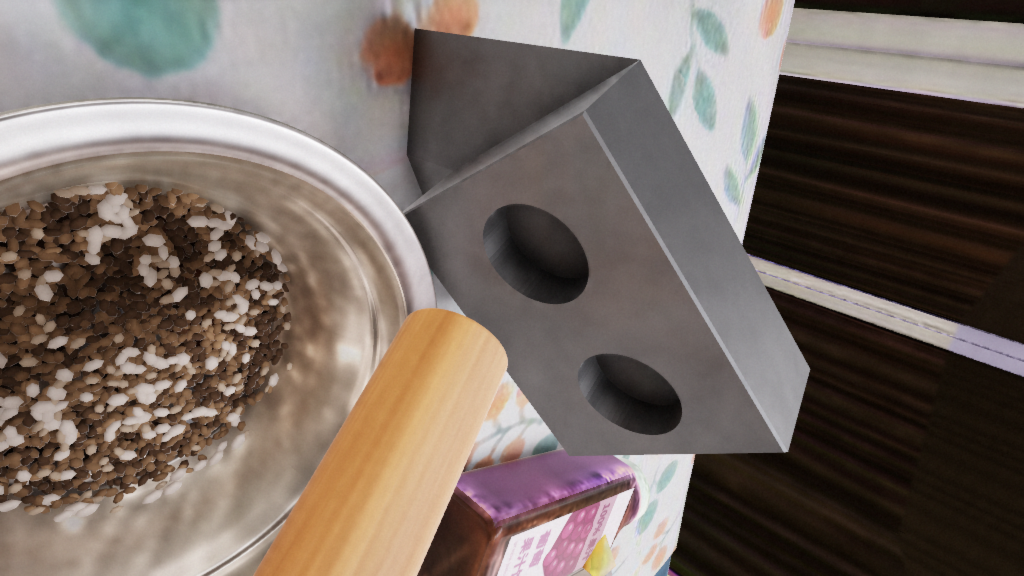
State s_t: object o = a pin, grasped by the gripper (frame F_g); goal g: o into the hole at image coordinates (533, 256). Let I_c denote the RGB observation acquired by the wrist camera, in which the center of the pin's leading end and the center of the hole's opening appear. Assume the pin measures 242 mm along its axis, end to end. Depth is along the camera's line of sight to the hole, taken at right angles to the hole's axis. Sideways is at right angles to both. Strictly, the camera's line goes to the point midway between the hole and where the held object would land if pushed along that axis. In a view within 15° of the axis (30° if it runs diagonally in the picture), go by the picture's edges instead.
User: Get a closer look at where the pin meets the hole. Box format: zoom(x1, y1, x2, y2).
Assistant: zoom(180, 26, 730, 576)
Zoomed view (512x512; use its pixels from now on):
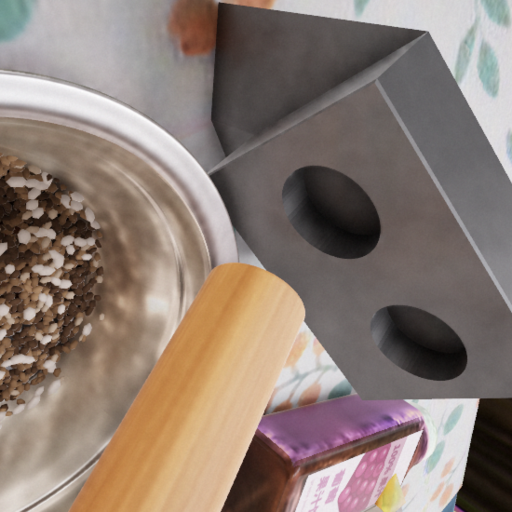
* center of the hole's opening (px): (329, 214)
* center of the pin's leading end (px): (257, 294)
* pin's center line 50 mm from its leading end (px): (158, 487)
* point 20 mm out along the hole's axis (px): (287, 262)
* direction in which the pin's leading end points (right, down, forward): [0.34, -0.72, 0.61]
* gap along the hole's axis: 20.1 mm
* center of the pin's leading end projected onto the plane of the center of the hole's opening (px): (298, 249)

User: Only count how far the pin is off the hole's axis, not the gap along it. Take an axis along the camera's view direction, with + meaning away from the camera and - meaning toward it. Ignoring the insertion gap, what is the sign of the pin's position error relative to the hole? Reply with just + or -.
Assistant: +

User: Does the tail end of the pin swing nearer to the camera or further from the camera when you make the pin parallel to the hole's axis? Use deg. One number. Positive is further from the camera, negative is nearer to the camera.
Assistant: -1

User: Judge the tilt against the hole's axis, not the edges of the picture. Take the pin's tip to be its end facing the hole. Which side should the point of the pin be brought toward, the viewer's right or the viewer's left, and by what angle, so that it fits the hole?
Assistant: The viewer's right, 12°

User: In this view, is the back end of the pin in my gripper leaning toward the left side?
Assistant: No
